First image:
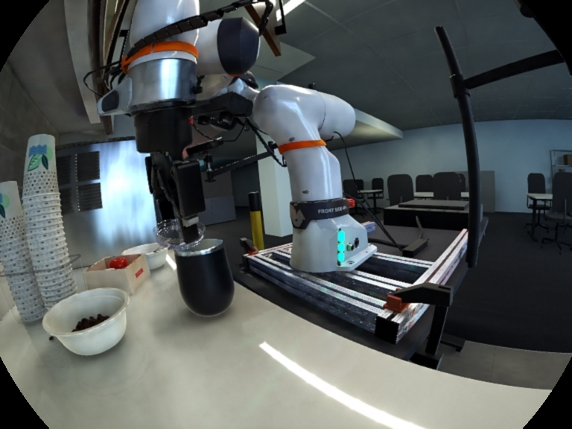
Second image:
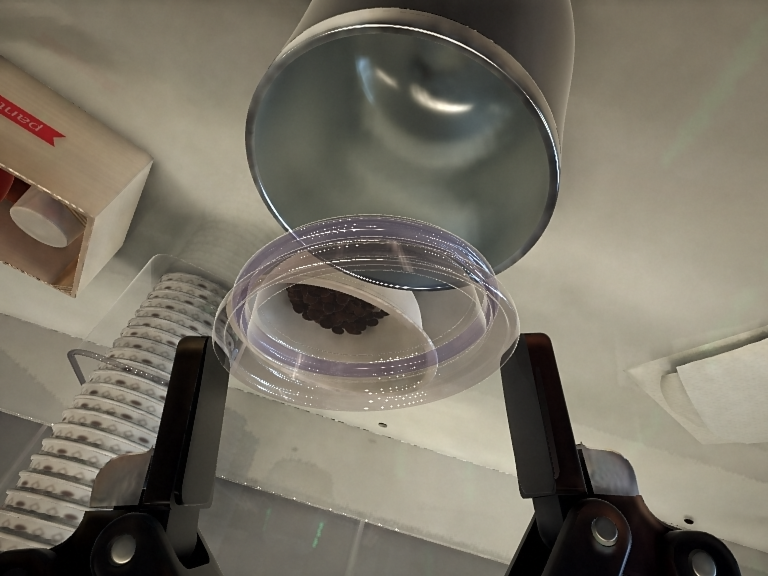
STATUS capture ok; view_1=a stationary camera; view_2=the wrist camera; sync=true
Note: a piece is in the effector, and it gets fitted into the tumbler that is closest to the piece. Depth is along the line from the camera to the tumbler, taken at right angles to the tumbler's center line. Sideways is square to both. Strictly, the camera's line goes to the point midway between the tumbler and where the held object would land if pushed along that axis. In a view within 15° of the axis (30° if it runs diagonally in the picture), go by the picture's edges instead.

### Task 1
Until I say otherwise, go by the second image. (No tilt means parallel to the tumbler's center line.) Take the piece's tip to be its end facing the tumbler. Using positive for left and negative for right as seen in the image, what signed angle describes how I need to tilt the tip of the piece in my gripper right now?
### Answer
-16°
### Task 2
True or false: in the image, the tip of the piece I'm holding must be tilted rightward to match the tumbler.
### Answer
True
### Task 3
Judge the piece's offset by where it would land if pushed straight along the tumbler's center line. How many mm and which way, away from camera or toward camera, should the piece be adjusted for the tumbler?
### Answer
28.2 mm toward the camera.
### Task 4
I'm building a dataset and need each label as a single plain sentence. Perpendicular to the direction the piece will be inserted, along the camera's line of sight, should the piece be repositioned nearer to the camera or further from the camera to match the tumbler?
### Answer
It should be repositioned nearer to the camera.
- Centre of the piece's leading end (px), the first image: (179, 238)
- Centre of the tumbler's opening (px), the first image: (198, 244)
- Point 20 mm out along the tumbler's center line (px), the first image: (196, 231)
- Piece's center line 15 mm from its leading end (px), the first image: (179, 229)
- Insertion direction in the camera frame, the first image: [0.09, 0.99, 0.12]
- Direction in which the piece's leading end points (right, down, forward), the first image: [-0.13, 0.95, 0.30]
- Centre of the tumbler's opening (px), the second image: (392, 194)
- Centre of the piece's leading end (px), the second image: (367, 302)
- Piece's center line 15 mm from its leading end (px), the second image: (368, 348)
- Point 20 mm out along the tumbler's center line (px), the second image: (373, 250)
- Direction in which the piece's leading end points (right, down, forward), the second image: [-0.05, -0.80, 0.60]
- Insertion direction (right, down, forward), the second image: [0.23, -0.77, 0.60]
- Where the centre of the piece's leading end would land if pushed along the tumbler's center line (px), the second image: (379, 264)
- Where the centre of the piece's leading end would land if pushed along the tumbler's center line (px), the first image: (181, 248)
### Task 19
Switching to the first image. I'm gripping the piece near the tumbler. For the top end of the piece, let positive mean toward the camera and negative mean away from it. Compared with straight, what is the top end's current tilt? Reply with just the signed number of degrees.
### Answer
15
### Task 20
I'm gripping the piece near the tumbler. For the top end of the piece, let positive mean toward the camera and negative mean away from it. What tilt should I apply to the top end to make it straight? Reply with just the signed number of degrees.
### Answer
-15
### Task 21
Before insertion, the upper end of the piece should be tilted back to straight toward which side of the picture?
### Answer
Left
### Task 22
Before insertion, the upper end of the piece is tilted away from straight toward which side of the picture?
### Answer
Right
